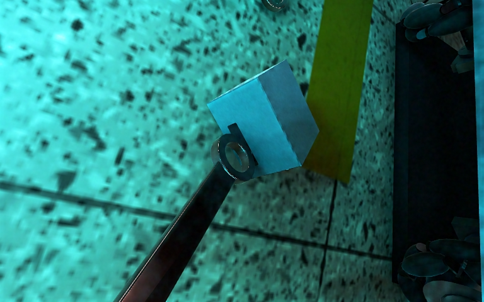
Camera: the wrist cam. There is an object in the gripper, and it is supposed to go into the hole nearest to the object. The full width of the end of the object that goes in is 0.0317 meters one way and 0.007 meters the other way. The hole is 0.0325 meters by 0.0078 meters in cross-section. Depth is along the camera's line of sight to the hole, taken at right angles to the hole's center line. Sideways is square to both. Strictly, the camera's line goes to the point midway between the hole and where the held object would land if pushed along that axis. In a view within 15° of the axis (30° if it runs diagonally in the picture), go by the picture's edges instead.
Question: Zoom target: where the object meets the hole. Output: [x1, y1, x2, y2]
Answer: [80, 52, 330, 302]
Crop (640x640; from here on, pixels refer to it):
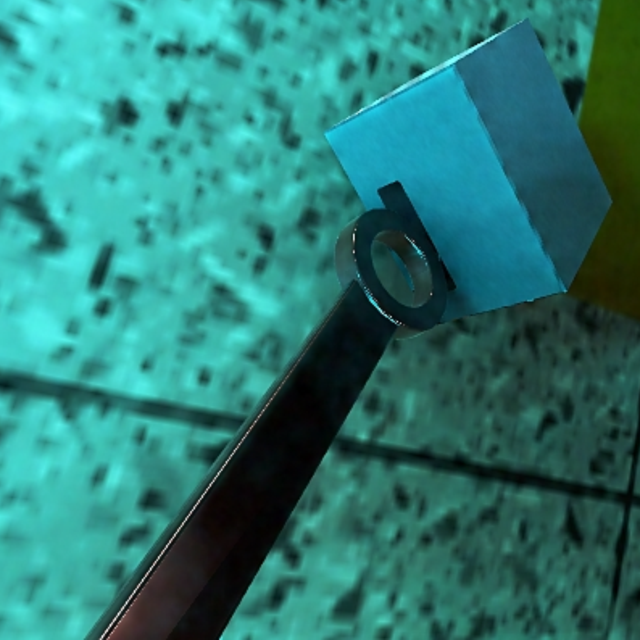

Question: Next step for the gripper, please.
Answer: Tilt the object's rear end 7 degrees left, pivoting on its leading end. Turn it 9 degrees clockwise, as seen from its rear end. Then push it straight in.
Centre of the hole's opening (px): [417, 239]
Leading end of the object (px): [415, 239]
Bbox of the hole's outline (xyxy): [375, 179, 457, 295]
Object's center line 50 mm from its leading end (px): [332, 365]
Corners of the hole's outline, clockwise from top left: [375, 189], [398, 179], [457, 288], [434, 295]
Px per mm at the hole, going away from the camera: 3.0
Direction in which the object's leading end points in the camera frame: [0.33, -0.52, 0.79]
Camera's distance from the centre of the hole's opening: 17.5 cm
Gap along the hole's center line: 1 mm
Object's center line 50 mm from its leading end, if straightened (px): [308, 349]
